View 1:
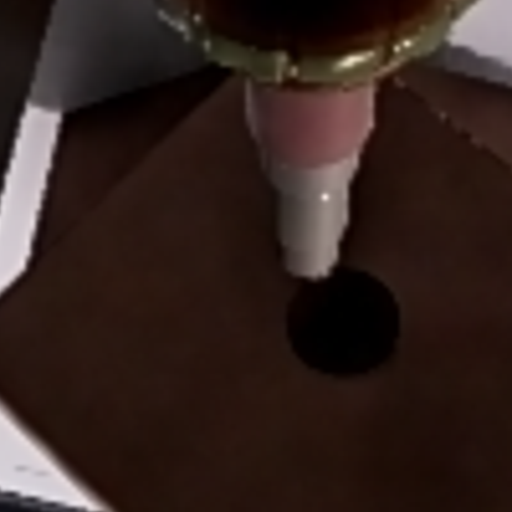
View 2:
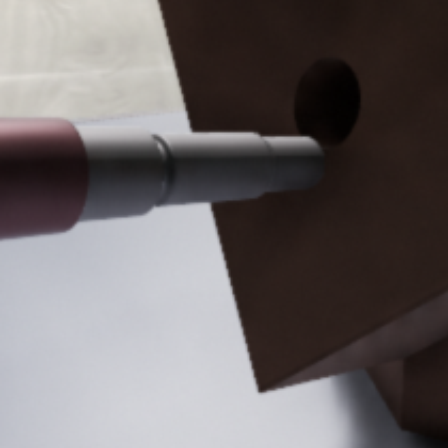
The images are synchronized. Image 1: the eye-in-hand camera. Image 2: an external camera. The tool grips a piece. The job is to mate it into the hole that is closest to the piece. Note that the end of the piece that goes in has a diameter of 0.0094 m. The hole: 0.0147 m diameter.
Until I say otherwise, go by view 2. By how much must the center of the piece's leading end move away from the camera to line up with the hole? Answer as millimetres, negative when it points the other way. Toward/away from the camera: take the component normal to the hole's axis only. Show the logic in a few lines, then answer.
View 2: leading end at [311, 162], hole at [326, 103]
View 1: leading end at [307, 252], hole at [342, 321]
Let g be the gap along the axis, d the offset away from view 2's camera, and s the offset downward in view 2
s ≈ 9.4 mm
In view 2 it looks 0.9 mm out along the axis: 0.76 g + 0.65 d - 0.03 s = 0.9
In view 1 it looks -4.9 mm across the axis (right is positive): 0.95 d - 0.32 s = -4.9
Solving: g = 3.3 mm, d = -2.0 mm
Answer: +2.0

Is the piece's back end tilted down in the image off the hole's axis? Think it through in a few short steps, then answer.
Leading end at [311, 162]
30 mm back along its center line: [90, 173]
If it were straight, that would be at [99, 152]
The difference has a component of 22.6 px down in the image
At about 8.4 px/mm, that's 22.6 / 8.4 = 2.7 mm
Its back end leans asin(2.7 / 30) = 5° that way, so its leading end points up in the image
Answer: yes

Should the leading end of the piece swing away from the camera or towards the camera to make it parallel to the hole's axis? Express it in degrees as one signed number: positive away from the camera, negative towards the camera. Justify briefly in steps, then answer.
Leading end at [311, 162]
30 mm back along its center line: [90, 173]
If it were straight, that would be at [99, 152]
The difference has a component of 7.8 px away from the camera
At about 4.92 px/mm, that's 7.8 / 4.92 = 1.6 mm
Its back end leans asin(1.6 / 30) = 3° that way, so its leading end points towards the camera
Answer: +3

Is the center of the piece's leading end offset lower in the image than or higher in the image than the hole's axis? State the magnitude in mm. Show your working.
Leading end at [311, 162], hole at [326, 103]
Gap along the axis ≈ 3.2 mm
Pushed straight in, it lands at [328, 163]
Its miss has a component of 59.6 px down in the image
Scale that way ≈ 6.37 px/mm
Offset = 59.6 / 6.37 = 9.4 mm
Answer: lower, 9.4 mm
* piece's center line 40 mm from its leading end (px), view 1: [311, 81]
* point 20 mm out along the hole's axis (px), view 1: [344, 267]
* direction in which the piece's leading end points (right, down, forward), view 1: [0.04, 0.65, 0.76]
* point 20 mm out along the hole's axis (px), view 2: [204, 87]
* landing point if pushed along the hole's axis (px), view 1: [307, 261]
